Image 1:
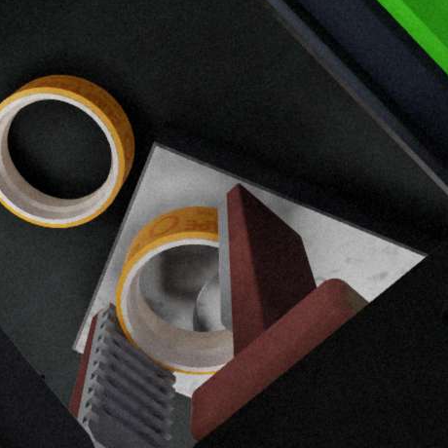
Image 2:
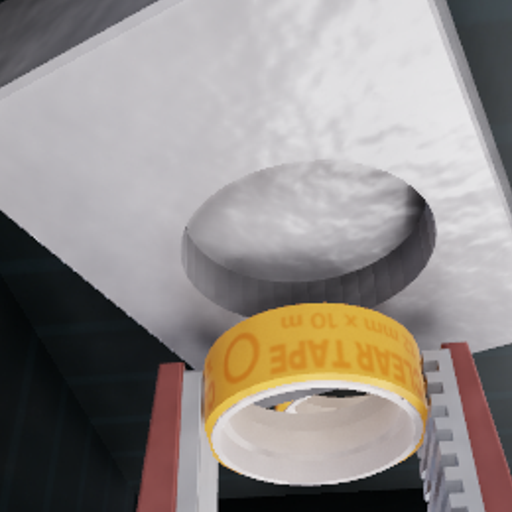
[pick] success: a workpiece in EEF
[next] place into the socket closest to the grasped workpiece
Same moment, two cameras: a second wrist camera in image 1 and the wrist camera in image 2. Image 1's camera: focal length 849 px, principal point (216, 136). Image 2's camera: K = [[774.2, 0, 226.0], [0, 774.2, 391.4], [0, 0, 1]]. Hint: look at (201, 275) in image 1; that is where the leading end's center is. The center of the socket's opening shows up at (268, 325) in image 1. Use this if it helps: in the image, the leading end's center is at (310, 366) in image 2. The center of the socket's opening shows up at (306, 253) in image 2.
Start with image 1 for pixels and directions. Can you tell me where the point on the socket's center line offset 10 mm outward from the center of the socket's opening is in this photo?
(266, 348)
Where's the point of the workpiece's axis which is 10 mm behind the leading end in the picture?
(198, 298)
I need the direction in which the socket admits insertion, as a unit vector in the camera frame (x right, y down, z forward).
[0.10, -0.30, 0.95]
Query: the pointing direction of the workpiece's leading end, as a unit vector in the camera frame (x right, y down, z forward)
[0.05, -0.35, 0.94]
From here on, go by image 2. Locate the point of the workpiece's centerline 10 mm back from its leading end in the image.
(314, 419)
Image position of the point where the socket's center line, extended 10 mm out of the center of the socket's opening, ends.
(311, 312)
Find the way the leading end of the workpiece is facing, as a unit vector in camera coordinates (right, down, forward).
[0.00, -0.84, 0.54]
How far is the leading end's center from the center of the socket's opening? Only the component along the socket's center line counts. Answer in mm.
6.1 mm
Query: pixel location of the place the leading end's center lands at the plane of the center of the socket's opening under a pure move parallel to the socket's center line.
(308, 334)
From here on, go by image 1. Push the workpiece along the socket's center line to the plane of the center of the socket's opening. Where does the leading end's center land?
(204, 262)
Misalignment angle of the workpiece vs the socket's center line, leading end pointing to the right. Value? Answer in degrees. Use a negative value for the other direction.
-3
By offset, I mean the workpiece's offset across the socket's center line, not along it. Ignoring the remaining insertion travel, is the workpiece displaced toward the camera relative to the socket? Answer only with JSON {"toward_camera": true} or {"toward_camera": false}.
{"toward_camera": true}
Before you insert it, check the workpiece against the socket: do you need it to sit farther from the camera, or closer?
Farther
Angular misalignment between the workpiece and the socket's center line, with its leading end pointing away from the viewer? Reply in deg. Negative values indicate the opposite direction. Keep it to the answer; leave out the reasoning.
-2
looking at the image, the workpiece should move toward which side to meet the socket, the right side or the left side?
the right side
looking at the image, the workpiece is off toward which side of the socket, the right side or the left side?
the left side
